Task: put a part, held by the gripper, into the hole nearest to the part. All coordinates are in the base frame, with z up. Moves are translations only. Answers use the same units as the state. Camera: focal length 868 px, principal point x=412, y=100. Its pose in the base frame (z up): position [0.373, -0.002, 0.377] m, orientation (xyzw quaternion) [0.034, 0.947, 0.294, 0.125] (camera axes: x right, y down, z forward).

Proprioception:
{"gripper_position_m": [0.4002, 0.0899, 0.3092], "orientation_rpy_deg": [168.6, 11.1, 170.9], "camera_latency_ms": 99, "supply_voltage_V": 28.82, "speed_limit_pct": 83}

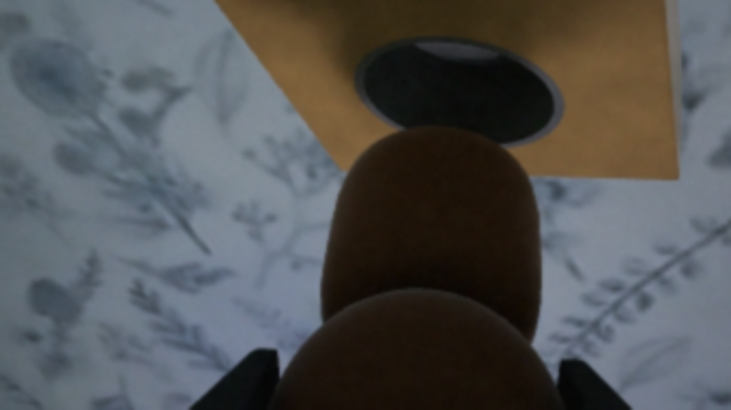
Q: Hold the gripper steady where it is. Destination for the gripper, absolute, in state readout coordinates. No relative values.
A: [0.4002, 0.0899, 0.3092]

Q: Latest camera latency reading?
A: 99 ms
